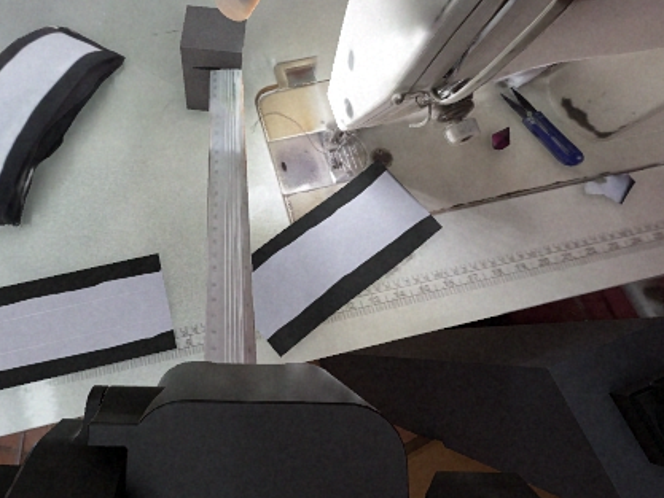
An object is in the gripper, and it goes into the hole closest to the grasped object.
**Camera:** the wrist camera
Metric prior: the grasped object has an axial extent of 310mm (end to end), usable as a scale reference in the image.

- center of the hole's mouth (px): (209,68)
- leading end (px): (226,70)
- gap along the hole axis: 2.5 mm
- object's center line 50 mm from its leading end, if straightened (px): (219,117)
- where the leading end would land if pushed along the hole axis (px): (226,68)
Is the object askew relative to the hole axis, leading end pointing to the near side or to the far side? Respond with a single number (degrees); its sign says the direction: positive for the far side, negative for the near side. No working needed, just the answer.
14
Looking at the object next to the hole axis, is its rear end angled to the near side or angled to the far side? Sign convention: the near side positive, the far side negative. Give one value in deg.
14
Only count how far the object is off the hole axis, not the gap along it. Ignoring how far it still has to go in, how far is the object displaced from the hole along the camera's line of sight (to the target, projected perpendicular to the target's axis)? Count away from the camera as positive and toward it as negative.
-4.0 mm
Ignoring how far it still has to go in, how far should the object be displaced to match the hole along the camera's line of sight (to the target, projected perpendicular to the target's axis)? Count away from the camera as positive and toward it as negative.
+4.0 mm
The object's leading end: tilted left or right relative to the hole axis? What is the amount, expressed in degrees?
left, 5°
